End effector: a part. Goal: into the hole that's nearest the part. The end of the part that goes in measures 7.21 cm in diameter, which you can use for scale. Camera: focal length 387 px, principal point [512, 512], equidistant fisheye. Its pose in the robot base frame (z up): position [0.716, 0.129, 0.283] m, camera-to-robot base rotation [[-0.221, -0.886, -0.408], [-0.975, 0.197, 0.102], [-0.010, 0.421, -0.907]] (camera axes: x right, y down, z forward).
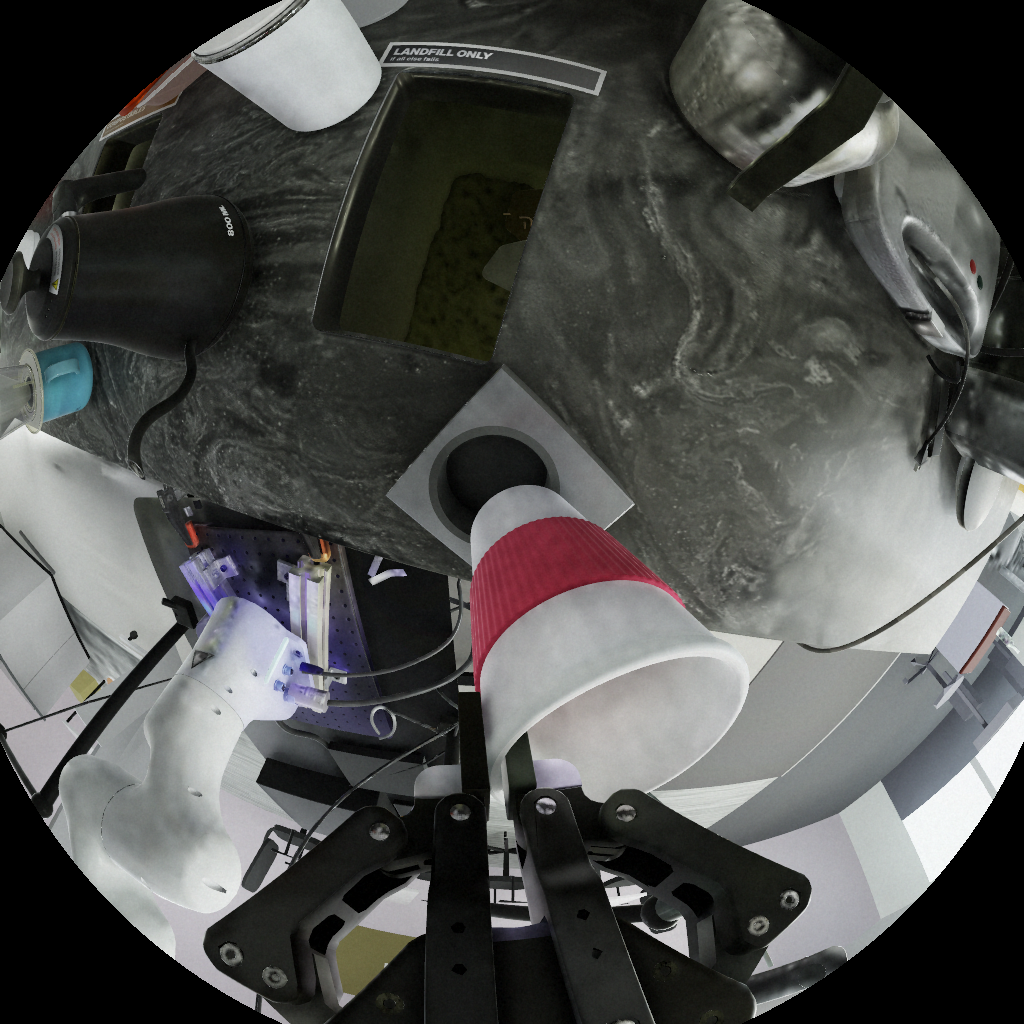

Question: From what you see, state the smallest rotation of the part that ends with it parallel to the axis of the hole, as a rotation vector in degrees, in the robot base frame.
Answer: [-11, 0, 0]
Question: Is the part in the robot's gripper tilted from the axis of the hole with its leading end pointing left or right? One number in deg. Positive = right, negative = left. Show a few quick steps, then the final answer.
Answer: Leading end at [523, 535]
50 mm back along its center line: [543, 576]
If it were straight, that would be at [525, 580]
The difference has a component of 18.0 px right
At about 1.91 px/mm, that's 18.0 / 1.91 = 9.4 mm
Its back end leans asin(9.4 / 50) = 11° that way, so its leading end points left
Answer: -11
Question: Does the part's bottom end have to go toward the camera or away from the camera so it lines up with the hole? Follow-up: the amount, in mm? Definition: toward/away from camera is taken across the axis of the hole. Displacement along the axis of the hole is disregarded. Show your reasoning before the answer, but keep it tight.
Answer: Leading end at [523, 535], hole at [493, 490]
Gap along the axis ≈ 11.3 mm
Pushed straight in, it lands at [523, 527]
Its miss has a component of 35.0 px away from the camera
Scale that way ≈ 1.41 px/mm
Offset = 35.0 / 1.41 = 24.8 mm
Answer: 24.8 mm toward
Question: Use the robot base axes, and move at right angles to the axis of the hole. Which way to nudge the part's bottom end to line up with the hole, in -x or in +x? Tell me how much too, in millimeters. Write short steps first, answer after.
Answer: Move right ≈ -20.4 mm, along [-0.26, -0.97, 0.00]
Move away from the camera ≈ -24.9 mm, along [-0.97, 0.26, 0.00]
x: -20.4 × -0.26 + -24.9 × -0.97 = 29.5 mm
Answer: 29.5 mm +x
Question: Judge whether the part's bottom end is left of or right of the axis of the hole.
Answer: right
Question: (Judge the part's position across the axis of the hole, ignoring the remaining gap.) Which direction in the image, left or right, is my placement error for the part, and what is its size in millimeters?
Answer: Right, 20.4 mm
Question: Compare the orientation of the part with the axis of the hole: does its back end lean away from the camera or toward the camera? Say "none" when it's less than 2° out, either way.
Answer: toward
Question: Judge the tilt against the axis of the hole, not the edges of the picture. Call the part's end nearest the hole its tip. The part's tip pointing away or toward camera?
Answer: away
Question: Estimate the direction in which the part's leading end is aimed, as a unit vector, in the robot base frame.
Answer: [0.00, 0.20, -0.98]
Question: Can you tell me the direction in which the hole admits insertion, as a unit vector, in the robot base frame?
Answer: [0.00, 0.00, -1.00]
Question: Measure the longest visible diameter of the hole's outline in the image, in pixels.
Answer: 114
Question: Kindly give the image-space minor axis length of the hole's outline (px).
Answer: 105
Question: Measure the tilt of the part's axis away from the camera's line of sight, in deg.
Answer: 28
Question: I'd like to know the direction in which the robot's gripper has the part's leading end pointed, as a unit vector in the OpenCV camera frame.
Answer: [-0.18, -0.37, 0.91]
